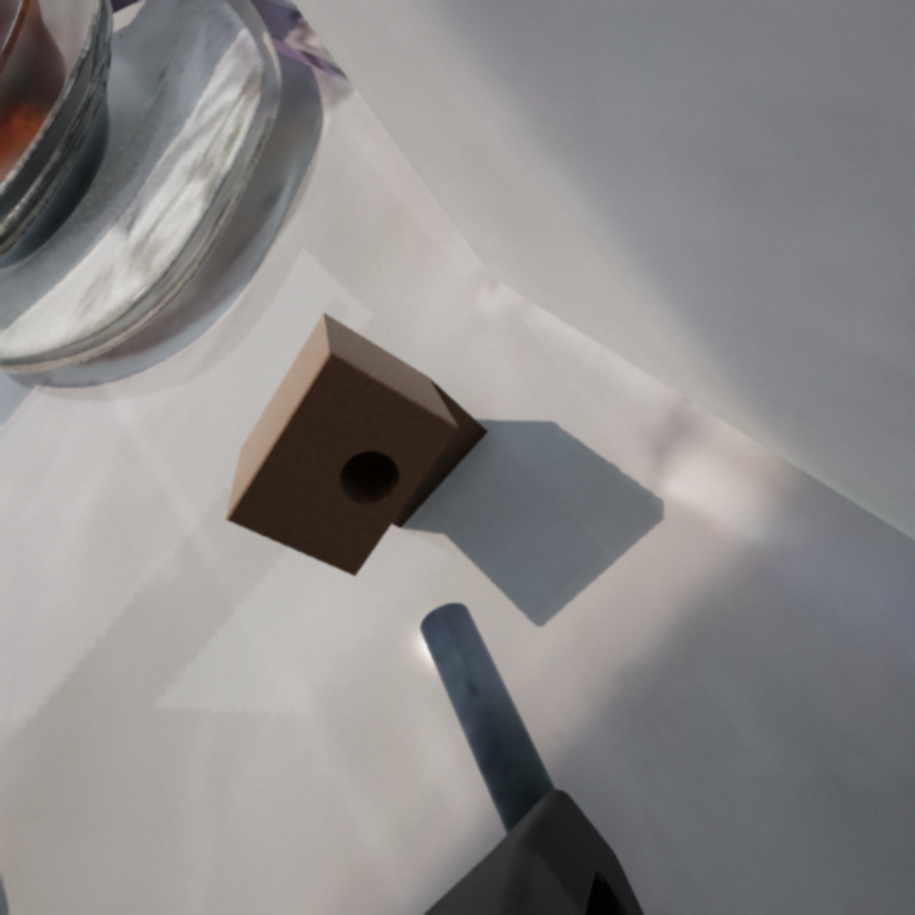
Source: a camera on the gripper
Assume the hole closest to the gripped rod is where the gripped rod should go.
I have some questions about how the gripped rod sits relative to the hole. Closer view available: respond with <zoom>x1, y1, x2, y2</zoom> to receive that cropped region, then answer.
<zoom>210, 400, 660, 850</zoom>
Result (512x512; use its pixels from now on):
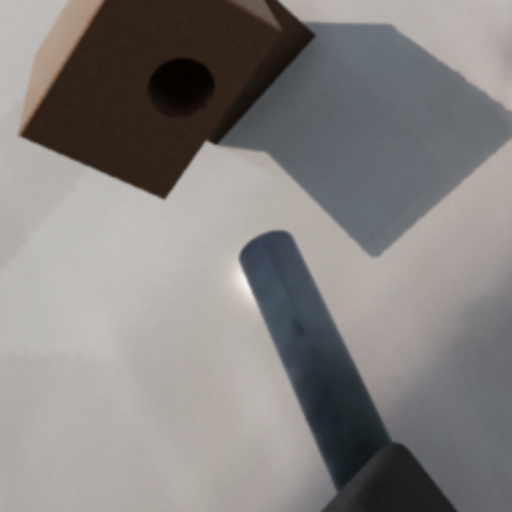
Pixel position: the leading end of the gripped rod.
(264, 244)
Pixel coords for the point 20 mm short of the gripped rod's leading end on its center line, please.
(313, 352)
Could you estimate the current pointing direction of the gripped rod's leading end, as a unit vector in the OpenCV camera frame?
[-0.40, -0.70, 0.60]
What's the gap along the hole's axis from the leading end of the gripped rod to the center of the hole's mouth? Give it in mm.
18.6 mm
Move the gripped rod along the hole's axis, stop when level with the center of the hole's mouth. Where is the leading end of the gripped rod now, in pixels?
(245, 185)
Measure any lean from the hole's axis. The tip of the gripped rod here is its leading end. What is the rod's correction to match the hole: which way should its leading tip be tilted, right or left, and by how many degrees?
Right, 7 degrees
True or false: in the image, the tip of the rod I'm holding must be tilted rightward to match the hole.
True
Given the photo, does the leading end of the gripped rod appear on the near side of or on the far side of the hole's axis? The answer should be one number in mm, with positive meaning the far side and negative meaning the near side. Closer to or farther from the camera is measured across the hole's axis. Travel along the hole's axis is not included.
+24.0
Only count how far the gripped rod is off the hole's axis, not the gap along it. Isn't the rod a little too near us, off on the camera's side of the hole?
No
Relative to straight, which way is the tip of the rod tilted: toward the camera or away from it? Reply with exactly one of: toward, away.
toward
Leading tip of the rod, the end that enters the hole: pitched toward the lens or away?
Toward the lens
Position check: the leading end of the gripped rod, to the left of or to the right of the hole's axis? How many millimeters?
6.7 mm right
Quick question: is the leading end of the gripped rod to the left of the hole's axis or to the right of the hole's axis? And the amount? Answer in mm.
6.7 mm right
